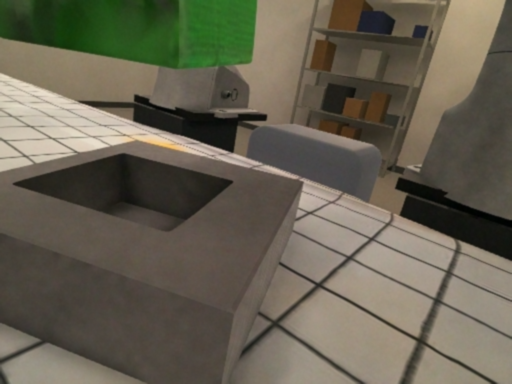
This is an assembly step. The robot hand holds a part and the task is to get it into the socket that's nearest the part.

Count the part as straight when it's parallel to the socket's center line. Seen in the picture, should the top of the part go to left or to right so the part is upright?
right
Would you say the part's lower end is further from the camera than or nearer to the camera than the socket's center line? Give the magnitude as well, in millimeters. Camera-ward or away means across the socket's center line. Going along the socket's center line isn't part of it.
9 mm nearer
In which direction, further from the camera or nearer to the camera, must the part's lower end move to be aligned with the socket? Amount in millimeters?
9 mm further
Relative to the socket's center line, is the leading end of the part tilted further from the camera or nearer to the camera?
further
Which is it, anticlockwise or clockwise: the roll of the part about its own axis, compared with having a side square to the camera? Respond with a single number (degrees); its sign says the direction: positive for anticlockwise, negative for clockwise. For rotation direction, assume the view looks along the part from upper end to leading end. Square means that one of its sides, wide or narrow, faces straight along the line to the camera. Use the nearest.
-34
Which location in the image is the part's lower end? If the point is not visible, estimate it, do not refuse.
(146, 53)
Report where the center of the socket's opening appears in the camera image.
(140, 182)
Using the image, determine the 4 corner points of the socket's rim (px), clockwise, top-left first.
(8, 183), (123, 152), (235, 181), (170, 233)
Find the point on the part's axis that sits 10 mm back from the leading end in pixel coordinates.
(146, 23)
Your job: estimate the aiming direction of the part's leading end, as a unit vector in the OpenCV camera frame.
[-0.13, 0.90, 0.42]
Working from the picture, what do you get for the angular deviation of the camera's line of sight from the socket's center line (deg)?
69
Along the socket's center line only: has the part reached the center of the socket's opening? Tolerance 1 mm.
no
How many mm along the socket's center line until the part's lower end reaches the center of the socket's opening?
55 mm
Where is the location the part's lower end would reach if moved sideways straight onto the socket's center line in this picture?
(147, 53)
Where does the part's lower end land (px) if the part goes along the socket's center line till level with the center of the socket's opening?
(139, 189)
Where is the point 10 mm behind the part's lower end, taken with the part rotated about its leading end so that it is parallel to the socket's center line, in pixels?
(147, 23)
